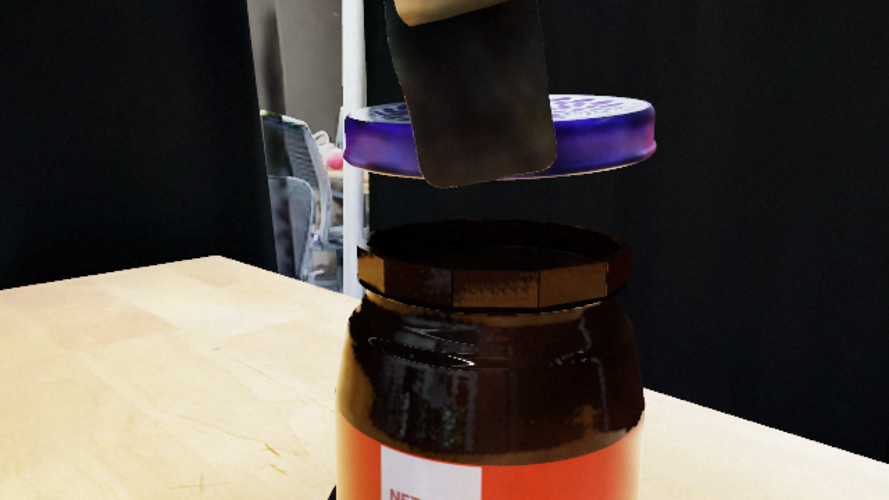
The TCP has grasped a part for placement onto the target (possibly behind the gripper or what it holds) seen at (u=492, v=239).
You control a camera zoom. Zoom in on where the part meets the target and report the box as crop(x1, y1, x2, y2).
crop(320, 0, 760, 440)
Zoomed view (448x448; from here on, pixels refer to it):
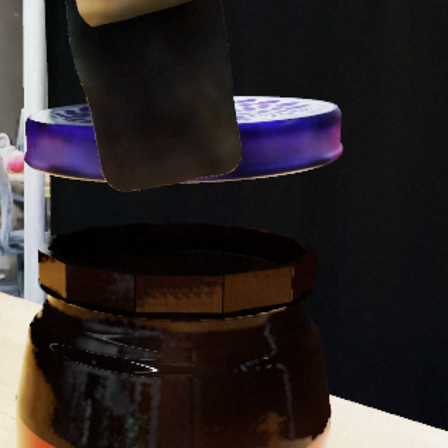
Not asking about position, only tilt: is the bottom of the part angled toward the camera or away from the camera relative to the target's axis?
Away
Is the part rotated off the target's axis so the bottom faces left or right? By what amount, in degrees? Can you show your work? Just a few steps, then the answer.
Bottom at [180, 152]
10 mm back along its center line: [179, 105]
If it were straight, that would be at [181, 105]
The difference has a component of 1.6 px left
At about 4.73 px/mm, that's 1.6 / 4.73 = 0.3 mm
Its rear end leans asin(0.3 / 10) = 2° that way, so its bottom points right
So: Right, 2°
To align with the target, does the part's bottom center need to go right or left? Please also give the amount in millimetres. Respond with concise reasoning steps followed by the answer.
Bottom at [180, 152], target at [176, 243]
Gap along the axis ≈ 20.0 mm
Pushed straight on, it lands at [178, 243]
Its miss has a component of 2.3 px right
Scale that way ≈ 4.51 px/mm
Offset = 2.3 / 4.51 = 0.5 mm
So: Left, 0.5 mm
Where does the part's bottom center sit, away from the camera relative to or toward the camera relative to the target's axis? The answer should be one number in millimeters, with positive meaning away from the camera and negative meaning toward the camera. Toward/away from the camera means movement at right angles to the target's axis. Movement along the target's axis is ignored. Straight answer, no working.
0.3
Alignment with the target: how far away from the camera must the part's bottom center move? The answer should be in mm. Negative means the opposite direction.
-0.3
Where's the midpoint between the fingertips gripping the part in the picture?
[188, 176]
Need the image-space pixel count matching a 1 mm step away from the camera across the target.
0.9
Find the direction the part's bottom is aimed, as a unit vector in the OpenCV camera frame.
[0.04, 0.95, 0.30]
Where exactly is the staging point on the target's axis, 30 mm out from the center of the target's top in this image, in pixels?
[178, 105]
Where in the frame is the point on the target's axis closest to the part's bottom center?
[177, 152]
